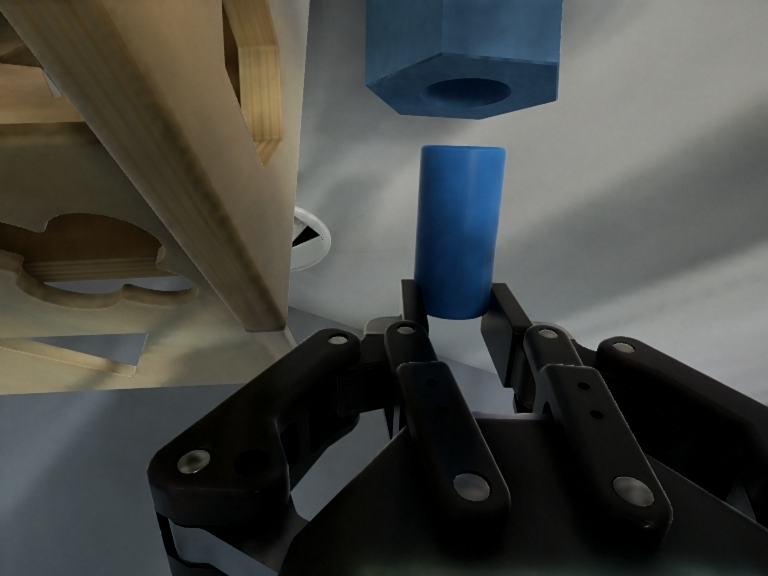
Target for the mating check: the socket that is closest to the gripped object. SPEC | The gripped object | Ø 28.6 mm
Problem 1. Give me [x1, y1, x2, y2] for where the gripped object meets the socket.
[290, 50, 650, 410]
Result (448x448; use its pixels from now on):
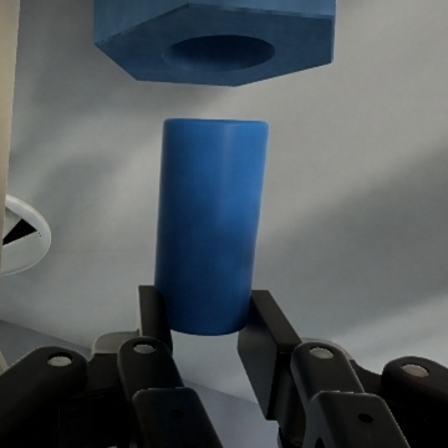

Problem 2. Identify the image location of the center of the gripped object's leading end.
(215, 119)

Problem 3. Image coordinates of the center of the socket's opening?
(217, 55)

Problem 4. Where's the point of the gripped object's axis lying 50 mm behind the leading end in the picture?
(201, 295)

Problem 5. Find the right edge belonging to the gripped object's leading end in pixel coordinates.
(270, 121)

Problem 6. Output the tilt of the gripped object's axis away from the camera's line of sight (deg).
89.9 degrees

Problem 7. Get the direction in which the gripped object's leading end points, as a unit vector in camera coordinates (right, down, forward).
[0.03, -0.95, -0.31]

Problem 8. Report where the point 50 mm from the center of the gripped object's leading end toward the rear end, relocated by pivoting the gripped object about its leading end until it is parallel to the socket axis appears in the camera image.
(209, 303)

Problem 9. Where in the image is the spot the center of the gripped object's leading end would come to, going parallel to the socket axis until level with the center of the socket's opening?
(218, 58)

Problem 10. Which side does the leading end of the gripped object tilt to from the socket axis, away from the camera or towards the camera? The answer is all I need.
towards

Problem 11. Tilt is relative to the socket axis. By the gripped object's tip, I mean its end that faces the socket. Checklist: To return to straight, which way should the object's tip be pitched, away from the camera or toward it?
The tip should be pitched 11.5° away from the camera.

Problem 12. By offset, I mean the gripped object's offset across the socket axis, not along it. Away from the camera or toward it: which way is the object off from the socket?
away

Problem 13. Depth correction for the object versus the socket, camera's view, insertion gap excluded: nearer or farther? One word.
nearer

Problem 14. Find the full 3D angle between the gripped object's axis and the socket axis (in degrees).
11.9 degrees
